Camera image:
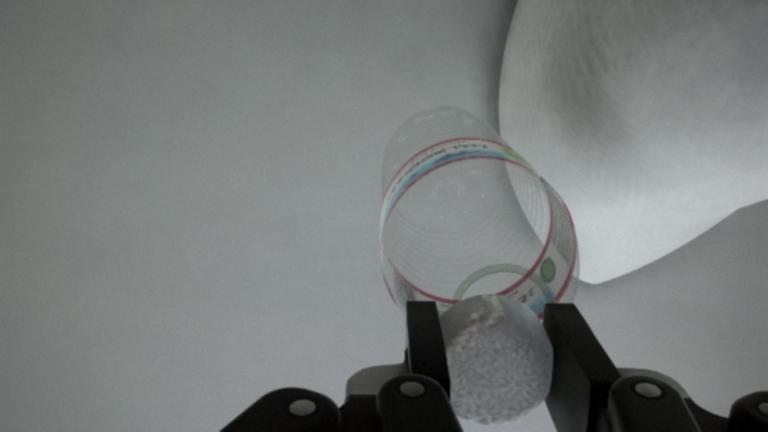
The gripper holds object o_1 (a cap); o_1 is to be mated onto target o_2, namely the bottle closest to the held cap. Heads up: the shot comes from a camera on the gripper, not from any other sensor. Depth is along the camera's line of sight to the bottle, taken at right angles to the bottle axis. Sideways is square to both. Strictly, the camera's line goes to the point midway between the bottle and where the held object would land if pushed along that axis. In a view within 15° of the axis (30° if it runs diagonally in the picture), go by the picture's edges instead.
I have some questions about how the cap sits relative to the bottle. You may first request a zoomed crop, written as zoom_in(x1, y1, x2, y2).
zoom_in(350, 212, 570, 432)
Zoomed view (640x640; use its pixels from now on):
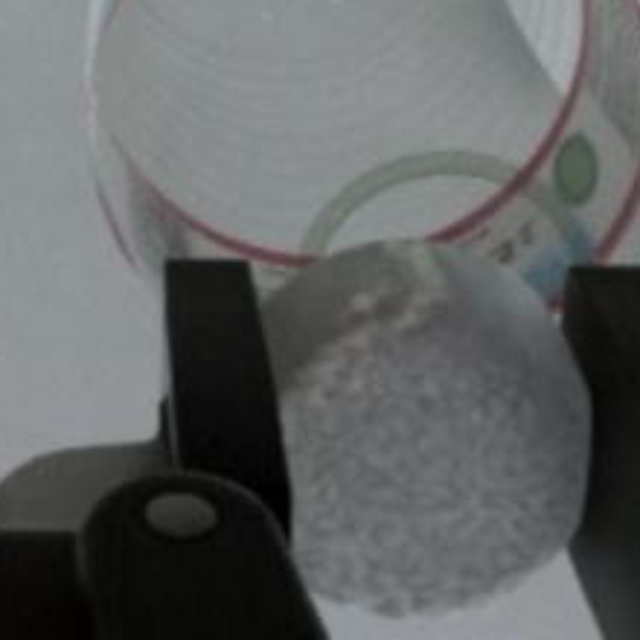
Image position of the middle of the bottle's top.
x=463, y=347
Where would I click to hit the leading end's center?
x=397, y=399
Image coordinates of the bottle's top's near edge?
x=423, y=233
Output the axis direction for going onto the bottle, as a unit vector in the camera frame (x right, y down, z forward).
[-0.01, -0.28, 0.96]
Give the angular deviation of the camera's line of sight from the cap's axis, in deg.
28 degrees
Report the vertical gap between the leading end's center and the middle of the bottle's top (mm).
10 mm
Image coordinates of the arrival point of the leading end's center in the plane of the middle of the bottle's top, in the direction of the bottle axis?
x=380, y=343
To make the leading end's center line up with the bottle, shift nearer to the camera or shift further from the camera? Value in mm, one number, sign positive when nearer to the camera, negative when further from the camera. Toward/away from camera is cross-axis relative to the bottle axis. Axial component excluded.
-3
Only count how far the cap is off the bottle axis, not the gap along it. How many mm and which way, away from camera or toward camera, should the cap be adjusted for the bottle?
3 mm away from the camera.
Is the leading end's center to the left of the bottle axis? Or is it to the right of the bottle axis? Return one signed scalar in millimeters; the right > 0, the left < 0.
-7
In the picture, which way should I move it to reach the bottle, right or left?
right
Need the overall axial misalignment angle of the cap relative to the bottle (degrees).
1 degree
